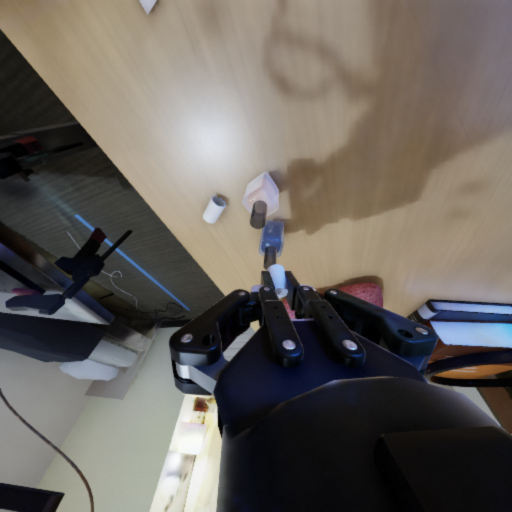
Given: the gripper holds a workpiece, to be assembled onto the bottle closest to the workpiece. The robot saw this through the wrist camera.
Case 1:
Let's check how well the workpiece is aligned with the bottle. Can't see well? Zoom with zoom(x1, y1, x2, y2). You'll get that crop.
zoom(220, 230, 320, 330)
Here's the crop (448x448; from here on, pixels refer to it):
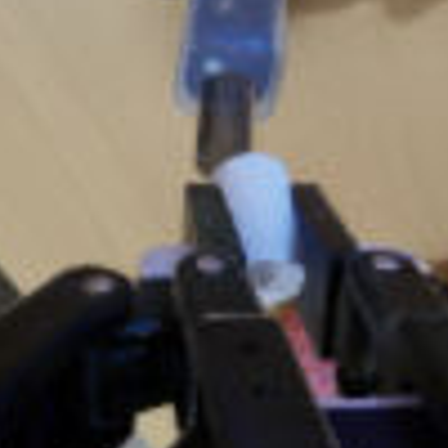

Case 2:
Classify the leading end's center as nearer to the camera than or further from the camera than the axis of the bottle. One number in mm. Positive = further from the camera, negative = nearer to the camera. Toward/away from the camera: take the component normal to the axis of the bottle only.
1.5

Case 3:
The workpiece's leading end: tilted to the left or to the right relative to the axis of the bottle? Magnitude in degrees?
Left, 8 deg

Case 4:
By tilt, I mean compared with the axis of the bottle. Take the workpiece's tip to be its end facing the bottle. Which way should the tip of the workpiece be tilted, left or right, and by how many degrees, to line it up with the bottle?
Right, 8 degrees

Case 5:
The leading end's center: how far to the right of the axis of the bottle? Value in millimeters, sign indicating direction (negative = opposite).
6.0

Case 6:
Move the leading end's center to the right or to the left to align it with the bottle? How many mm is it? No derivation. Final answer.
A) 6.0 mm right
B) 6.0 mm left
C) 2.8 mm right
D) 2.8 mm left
B
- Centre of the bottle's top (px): (223, 164)
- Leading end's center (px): (249, 179)
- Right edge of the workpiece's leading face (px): (287, 177)
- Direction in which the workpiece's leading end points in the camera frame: [-0.04, -0.70, 0.71]
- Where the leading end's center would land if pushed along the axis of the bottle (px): (249, 170)
